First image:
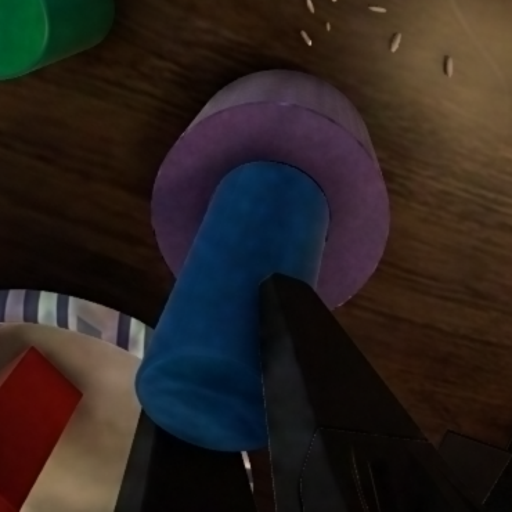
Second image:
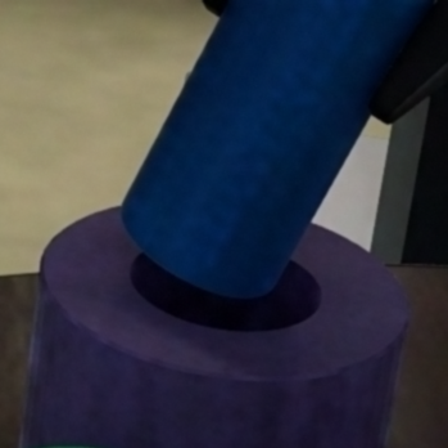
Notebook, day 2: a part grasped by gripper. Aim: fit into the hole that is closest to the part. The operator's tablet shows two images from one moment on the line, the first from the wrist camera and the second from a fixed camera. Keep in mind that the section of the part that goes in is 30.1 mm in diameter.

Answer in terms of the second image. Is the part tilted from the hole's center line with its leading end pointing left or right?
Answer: left
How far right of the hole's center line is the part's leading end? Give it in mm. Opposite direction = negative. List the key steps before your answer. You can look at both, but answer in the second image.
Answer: Leading end at (196, 248), hole at (225, 283)
Gap along the axis ≈ 6.7 mm
Pushed straight in, it lands at (191, 282)
Its miss has a component of 34.4 px left
Scale that way ≈ 5.8 px/mm
Offset = 34.4 / 5.8 = 5.9 mm
Final answer: -5.9
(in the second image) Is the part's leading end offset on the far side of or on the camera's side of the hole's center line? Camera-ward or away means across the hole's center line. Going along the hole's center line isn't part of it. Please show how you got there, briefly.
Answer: The second image: leading end at (196, 248), hole at (225, 283)
The first image: leading end at (271, 208), hole at (268, 220)
Let g be the gap along the axis, d the offset away from the second image's camera, and s the offset to the right in the second image
s ≈ -5.9 mm
In the second image it looks 5.2 mm out along the axis: 0.89 g + 0.46 d = 5.2
In the first image it looks 0.2 mm across the axis (right is positive): 0.96 d - 0.29 s = 0.2
Solving: g = 6.7 mm, d = -1.6 mm
Final answer: camera's side
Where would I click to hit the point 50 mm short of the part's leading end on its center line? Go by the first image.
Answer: (225, 362)
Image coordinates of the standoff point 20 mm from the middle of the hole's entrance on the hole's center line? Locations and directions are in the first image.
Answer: (263, 250)
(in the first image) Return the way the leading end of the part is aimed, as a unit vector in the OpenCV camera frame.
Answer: [0.19, -0.57, 0.80]
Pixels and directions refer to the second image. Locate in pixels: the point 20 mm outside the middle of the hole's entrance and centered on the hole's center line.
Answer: (241, 179)
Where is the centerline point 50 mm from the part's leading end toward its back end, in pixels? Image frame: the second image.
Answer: (327, 3)
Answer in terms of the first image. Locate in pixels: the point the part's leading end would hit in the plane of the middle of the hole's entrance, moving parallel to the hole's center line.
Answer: (273, 199)
